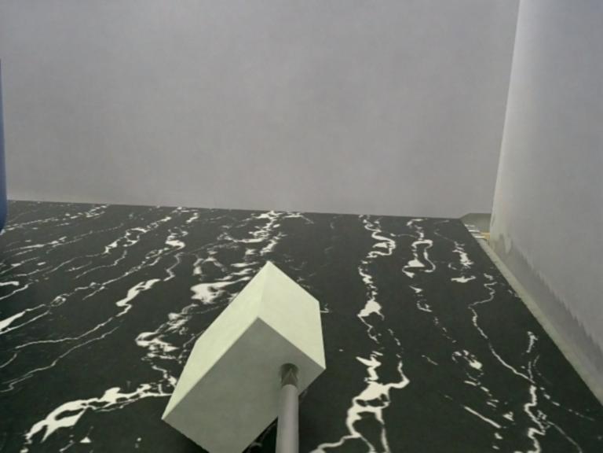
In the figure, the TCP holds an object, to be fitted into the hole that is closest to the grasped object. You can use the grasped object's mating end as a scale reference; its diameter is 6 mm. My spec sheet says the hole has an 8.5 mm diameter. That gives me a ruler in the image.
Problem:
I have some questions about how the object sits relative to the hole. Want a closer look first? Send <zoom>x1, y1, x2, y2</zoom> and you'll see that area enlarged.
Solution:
<zoom>230, 330, 330, 430</zoom>
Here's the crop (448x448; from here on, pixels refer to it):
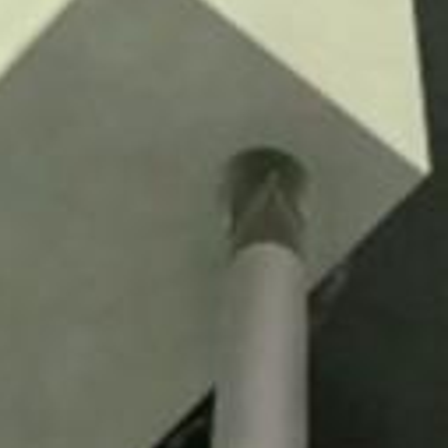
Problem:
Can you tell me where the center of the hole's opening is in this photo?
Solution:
(262,192)
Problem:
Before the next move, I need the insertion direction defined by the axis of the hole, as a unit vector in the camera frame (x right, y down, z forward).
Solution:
[0.00, -0.25, 0.97]
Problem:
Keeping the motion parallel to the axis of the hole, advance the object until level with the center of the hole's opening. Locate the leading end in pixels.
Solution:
(269,167)
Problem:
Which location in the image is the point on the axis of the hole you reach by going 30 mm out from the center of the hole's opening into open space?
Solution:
(251,447)
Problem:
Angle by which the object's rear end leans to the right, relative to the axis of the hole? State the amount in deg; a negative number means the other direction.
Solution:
0
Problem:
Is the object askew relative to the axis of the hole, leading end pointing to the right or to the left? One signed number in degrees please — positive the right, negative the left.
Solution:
0
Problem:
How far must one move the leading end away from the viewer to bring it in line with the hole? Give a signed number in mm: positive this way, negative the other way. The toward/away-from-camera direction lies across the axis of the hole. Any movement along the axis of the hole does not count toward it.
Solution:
+2
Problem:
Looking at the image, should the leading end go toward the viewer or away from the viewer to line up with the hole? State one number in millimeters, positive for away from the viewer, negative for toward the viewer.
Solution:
+2
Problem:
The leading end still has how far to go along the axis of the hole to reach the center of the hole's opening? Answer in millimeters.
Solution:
2 mm
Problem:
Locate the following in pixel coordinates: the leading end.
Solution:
(269,180)
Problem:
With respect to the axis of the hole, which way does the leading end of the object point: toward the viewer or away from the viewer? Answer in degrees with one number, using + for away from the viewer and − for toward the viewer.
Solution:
+7
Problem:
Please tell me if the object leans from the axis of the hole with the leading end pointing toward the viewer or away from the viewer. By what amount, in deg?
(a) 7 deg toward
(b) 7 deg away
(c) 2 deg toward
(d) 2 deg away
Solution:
b
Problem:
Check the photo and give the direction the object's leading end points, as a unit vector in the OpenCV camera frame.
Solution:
[-0.01, -0.13, 0.99]
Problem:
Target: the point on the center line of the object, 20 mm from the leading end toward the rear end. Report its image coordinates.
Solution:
(264,309)
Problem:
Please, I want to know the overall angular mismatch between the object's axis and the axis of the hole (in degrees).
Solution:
7
